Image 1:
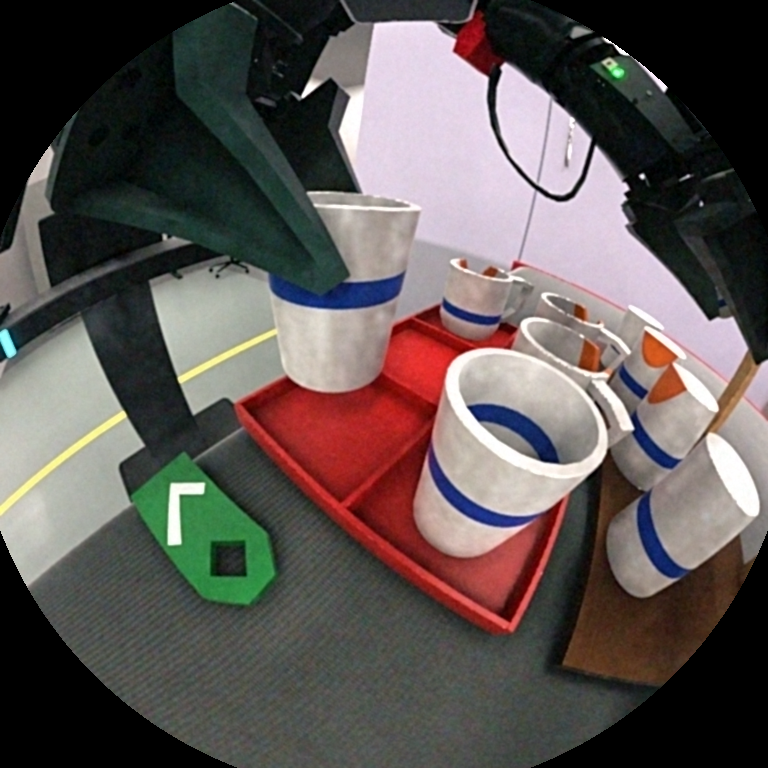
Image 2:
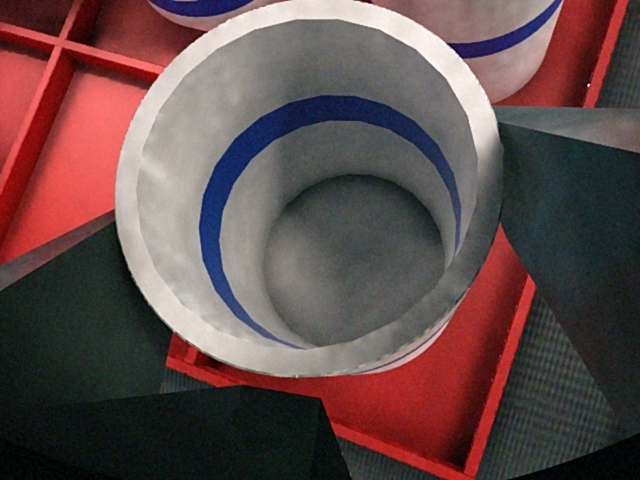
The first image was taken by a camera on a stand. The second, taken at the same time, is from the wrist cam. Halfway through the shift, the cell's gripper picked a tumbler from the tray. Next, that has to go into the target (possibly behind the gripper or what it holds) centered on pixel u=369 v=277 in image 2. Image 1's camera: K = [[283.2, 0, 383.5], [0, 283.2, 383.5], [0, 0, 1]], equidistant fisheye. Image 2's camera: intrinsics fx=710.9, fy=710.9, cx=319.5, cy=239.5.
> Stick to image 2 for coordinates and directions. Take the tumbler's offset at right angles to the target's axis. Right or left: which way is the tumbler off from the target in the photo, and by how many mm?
Right, 2.2 mm
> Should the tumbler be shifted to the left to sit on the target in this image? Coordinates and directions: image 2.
Yes
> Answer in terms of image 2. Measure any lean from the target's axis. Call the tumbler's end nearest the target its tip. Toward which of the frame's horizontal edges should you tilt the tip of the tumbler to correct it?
Toward the top edge
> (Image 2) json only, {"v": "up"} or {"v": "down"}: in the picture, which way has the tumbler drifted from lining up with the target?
{"v": "down"}
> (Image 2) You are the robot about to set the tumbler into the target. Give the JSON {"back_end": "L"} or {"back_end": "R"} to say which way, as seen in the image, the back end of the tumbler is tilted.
{"back_end": "R"}
